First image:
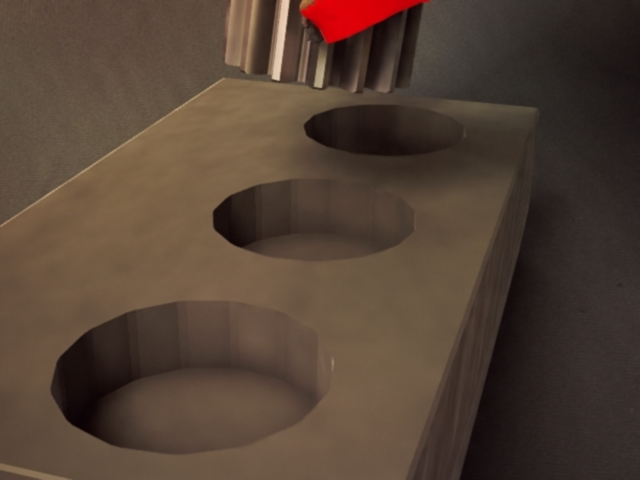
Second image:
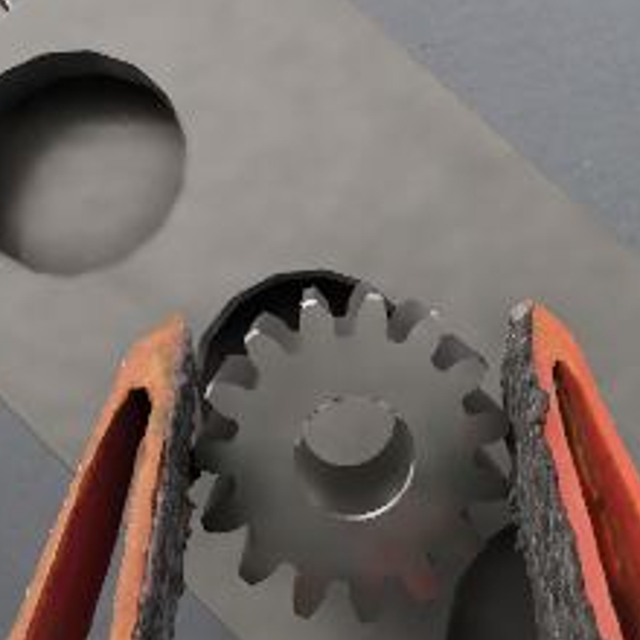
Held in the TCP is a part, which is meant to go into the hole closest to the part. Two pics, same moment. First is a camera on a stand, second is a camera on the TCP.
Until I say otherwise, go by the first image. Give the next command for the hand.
Swing the part's back end 8° left and 5° towards the camera, pivoting on its leading end. Shift the part 7 mm towards the camera. Then slide it straight in.
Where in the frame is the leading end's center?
[316, 70]
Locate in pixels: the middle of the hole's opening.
[314, 215]
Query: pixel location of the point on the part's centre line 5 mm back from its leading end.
[319, 48]
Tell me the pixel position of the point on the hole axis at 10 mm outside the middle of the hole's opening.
[315, 175]
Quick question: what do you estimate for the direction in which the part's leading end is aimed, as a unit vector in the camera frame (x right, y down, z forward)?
[-0.14, 0.93, 0.35]
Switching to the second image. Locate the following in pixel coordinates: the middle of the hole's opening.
[309, 390]
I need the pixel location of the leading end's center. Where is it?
[347, 416]
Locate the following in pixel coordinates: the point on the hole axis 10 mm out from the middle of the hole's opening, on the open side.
[308, 391]
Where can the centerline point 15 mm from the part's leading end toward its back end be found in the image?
[351, 438]
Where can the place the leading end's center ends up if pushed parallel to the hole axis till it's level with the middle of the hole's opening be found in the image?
[343, 407]
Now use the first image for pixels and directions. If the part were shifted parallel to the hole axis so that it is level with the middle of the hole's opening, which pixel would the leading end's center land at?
[315, 203]
